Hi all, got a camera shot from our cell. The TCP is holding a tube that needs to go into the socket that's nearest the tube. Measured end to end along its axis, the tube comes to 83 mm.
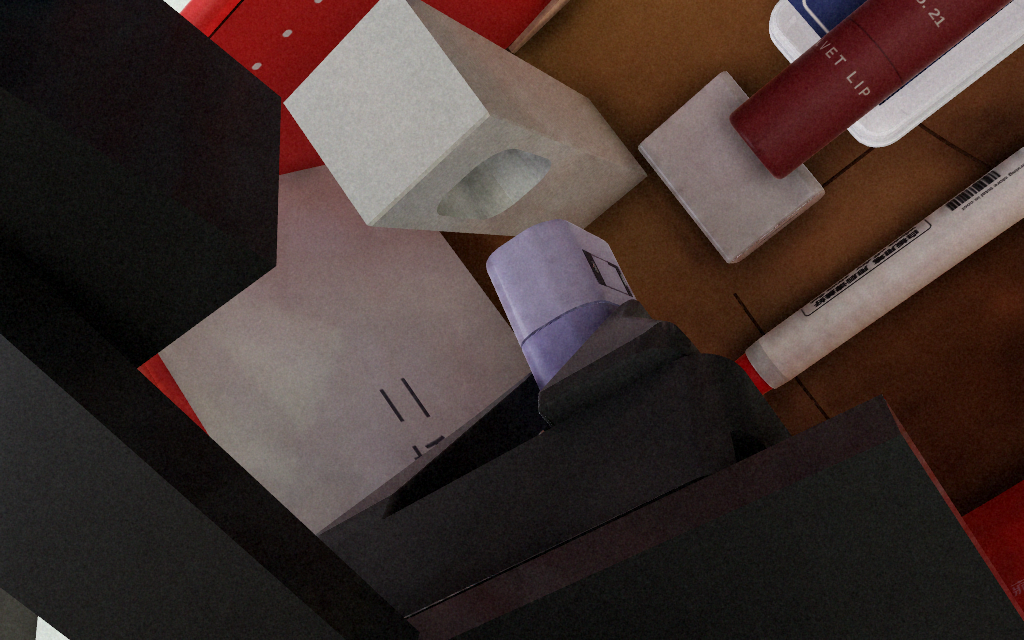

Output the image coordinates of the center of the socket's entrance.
[497, 186]
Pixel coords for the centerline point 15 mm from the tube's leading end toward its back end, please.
[575, 311]
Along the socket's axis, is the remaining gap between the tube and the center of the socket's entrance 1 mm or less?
no
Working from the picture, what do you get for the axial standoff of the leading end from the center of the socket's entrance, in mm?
19.7
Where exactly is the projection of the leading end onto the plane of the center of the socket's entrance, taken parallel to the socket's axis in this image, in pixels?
[498, 185]
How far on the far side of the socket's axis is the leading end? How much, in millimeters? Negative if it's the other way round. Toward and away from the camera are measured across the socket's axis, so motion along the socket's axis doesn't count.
0.1
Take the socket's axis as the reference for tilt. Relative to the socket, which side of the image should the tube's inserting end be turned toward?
Left
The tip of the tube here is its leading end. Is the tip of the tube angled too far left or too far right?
Too far right
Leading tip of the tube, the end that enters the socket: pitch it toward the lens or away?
Toward the lens
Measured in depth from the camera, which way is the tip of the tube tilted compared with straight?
Away from the camera
